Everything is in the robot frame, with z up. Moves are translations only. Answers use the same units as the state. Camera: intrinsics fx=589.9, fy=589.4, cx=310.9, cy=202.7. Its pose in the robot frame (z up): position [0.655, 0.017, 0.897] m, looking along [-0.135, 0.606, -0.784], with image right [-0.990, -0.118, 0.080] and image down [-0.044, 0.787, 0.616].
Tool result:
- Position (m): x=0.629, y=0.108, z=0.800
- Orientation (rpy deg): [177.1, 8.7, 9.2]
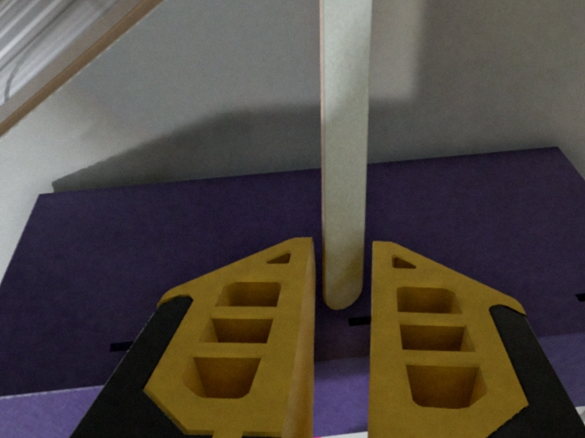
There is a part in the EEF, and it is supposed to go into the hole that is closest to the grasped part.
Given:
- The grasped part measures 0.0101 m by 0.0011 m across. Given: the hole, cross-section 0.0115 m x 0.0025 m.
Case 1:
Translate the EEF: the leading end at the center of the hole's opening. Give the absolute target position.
x=0.622, y=0.111, z=0.801
